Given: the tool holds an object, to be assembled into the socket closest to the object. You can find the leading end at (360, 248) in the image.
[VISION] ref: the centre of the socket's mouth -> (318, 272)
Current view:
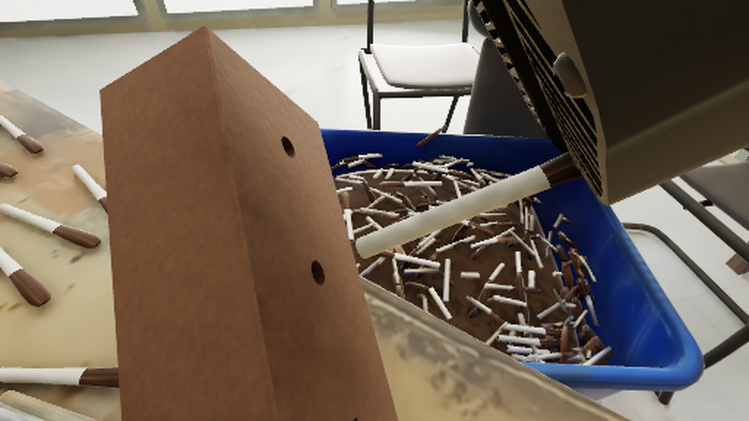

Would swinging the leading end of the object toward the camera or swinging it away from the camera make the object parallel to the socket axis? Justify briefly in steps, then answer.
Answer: If it were straight, the object would be seen about 71° from end-on
It's seen about 69° from end-on
Its back end leans 71 - 69 = 2° toward the camera, so its leading end points away from the camera
Answer: Toward

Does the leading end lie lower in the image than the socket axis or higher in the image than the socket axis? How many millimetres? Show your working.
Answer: Leading end at (360, 248), socket at (318, 272)
Gap along the axis ≈ 12.3 mm
Pushed straight in, it lands at (312, 266)
Its miss has a component of 8.0 px up in the image
Scale that way ≈ 4.34 px/mm
Offset = 8.0 / 4.34 = 1.8 mm
Answer: Higher, 1.8 mm

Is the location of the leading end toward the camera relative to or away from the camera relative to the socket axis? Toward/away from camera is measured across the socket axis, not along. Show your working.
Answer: Leading end at (360, 248), socket at (318, 272)
Gap along the axis ≈ 12.3 mm
Pushed straight in, it lands at (312, 266)
Its miss has a component of 3.0 px toward the camera
Scale that way ≈ 1.98 px/mm
Offset = 3.0 / 1.98 = 1.5 mm
Answer: Toward
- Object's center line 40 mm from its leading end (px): (544, 176)
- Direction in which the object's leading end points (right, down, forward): [-0.88, 0.37, 0.28]
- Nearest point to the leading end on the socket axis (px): (365, 256)
